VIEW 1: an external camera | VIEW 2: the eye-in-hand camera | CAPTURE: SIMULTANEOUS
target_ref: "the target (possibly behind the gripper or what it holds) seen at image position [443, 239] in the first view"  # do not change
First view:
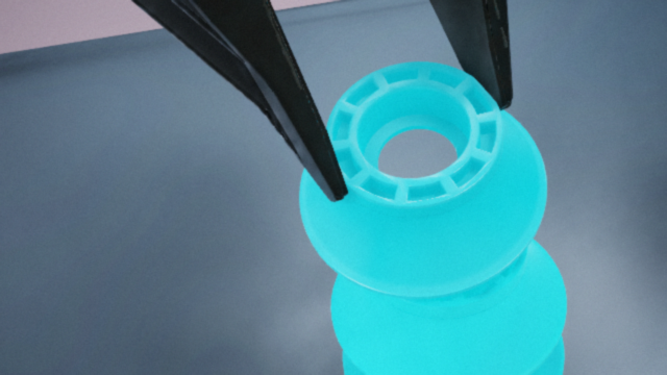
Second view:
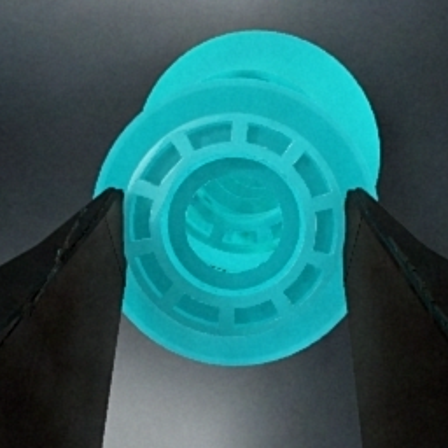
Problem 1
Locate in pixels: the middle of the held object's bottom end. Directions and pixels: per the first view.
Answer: [421, 188]
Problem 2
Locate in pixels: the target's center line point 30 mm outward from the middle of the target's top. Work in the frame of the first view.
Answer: [438, 155]
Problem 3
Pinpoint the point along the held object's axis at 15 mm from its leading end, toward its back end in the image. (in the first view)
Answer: [416, 155]
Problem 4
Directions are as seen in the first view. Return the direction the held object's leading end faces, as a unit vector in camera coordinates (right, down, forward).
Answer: [0.14, 0.54, 0.83]
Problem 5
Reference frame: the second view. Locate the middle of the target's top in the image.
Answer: [244, 163]
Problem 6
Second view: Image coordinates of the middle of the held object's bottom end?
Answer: [234, 222]
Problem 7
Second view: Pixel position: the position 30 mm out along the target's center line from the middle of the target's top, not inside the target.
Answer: [225, 178]
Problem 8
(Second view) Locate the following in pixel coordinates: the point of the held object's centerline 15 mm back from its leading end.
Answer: [233, 223]
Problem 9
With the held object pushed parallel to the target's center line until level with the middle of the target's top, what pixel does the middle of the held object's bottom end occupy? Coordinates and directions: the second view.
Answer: [239, 217]
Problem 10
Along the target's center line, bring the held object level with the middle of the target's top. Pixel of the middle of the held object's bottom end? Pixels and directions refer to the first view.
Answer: [423, 207]
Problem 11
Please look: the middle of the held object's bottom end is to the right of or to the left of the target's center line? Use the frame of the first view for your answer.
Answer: Left
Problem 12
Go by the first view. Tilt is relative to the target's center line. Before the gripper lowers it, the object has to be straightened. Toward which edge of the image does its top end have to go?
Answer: Right
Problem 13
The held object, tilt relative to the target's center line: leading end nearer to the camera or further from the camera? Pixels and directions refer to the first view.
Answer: Further
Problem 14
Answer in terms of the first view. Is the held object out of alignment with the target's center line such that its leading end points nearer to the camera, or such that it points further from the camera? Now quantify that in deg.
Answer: 10° further
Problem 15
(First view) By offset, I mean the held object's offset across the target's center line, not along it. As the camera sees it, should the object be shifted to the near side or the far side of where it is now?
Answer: the near side
